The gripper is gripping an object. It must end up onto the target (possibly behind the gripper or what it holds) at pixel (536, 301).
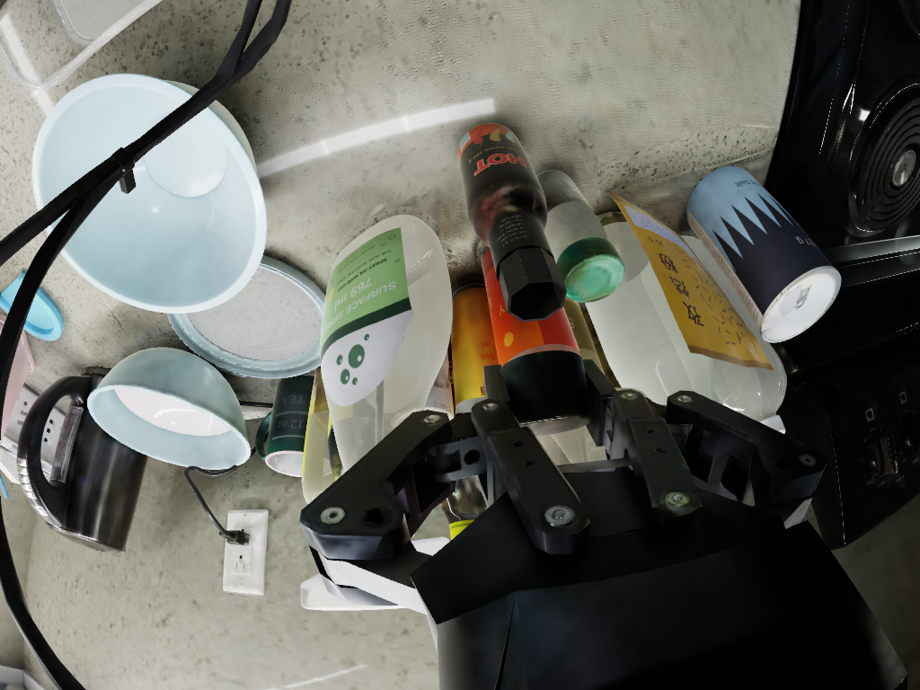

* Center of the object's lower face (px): (541, 366)
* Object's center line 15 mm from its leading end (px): (546, 402)
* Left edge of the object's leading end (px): (499, 373)
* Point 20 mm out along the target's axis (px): (547, 336)
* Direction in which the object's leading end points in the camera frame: [-0.06, -0.92, 0.39]
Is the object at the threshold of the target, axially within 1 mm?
No
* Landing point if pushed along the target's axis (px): (524, 305)
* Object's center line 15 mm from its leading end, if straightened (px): (549, 398)
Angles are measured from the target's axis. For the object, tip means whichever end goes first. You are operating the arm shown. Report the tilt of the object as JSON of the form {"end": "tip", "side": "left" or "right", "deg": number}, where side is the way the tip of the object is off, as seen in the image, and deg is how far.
{"end": "tip", "side": "right", "deg": 6}
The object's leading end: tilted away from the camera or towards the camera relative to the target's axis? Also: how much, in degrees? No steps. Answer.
13 degrees towards
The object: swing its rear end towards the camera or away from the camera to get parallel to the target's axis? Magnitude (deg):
13 degrees towards
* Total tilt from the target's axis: 14 degrees
